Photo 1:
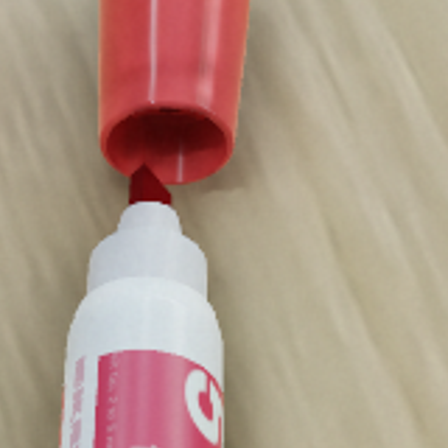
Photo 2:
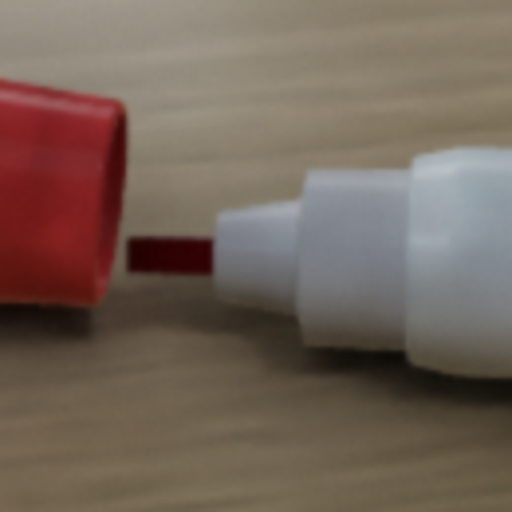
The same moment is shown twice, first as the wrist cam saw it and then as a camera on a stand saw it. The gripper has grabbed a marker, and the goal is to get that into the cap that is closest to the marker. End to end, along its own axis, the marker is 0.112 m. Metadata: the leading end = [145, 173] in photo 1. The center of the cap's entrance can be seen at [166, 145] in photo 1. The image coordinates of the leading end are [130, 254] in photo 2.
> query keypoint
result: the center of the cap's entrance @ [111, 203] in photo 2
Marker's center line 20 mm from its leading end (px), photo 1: [139, 314]
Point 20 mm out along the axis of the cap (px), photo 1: [158, 298]
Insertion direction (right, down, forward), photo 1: [0.06, -0.91, 0.42]
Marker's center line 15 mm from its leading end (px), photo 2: [334, 259]
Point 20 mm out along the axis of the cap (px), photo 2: [382, 234]
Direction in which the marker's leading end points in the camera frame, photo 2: [-0.99, -0.02, 0.14]
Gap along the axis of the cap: 2 mm
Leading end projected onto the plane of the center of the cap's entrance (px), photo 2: [105, 251]
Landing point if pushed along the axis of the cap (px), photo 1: [146, 160]

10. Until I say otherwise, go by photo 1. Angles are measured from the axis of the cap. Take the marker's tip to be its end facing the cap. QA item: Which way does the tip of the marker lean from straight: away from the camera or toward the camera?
The tip leans 6° away from the camera.

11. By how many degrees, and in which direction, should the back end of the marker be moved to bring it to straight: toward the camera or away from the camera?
6°, away from the camera

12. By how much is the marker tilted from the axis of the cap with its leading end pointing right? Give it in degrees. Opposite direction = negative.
-1

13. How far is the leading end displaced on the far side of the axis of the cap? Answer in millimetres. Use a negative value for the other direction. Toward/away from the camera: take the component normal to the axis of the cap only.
3

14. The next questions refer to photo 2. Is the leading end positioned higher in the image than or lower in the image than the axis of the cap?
Lower

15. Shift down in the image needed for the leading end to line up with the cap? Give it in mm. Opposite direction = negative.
-4
